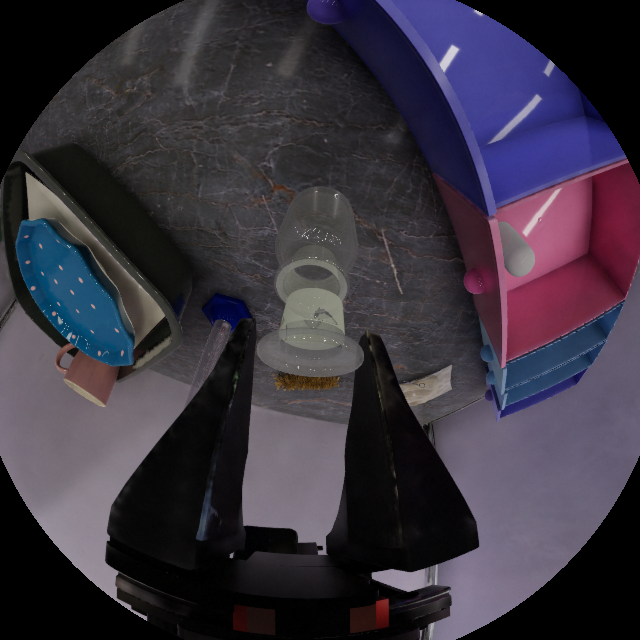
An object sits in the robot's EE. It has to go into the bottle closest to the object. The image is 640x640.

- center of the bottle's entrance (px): (311, 288)
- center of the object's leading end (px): (314, 305)
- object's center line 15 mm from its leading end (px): (311, 339)
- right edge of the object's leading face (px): (342, 307)
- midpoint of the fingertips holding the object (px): (308, 353)
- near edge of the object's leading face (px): (316, 287)
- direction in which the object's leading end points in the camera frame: [0.06, -0.86, 0.50]
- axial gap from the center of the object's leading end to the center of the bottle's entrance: 12.9 mm
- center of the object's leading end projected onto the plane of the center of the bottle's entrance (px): (316, 284)
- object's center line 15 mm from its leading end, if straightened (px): (311, 335)
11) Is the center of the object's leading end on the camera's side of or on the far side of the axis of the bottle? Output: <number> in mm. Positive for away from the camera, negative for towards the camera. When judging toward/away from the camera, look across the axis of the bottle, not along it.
-2.9
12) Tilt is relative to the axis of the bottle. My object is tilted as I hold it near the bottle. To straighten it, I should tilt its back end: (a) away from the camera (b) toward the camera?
b
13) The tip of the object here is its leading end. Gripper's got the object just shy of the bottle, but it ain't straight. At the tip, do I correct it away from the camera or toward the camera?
Away
